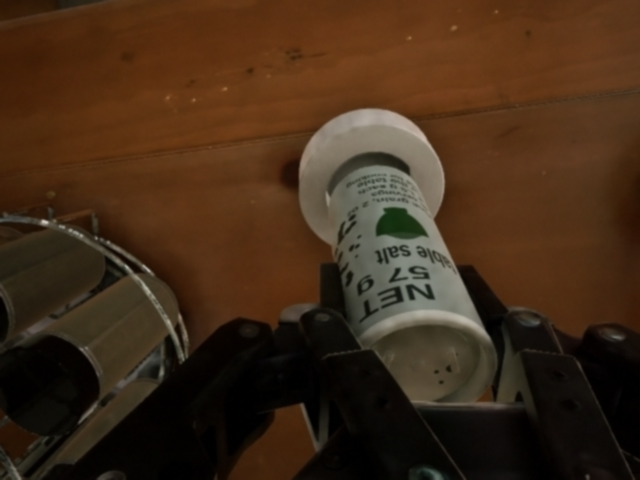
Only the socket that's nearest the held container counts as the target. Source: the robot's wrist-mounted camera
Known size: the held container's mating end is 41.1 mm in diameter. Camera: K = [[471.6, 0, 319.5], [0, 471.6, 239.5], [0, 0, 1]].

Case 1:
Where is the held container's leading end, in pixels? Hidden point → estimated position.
(374,207)
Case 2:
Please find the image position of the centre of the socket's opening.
(371,194)
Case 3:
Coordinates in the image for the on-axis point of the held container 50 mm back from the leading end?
(392,275)
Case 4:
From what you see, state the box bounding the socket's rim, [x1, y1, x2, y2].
[326, 151, 417, 232]
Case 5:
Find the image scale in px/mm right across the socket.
2.1
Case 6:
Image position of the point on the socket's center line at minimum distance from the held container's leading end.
(376,210)
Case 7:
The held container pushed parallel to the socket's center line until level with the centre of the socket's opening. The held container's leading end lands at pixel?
(370,191)
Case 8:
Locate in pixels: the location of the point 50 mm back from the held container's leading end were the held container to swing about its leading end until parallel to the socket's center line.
(393,275)
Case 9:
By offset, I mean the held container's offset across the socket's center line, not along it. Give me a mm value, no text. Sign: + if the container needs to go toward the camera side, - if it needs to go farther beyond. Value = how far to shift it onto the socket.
-1.8
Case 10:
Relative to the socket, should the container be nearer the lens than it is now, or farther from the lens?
Farther
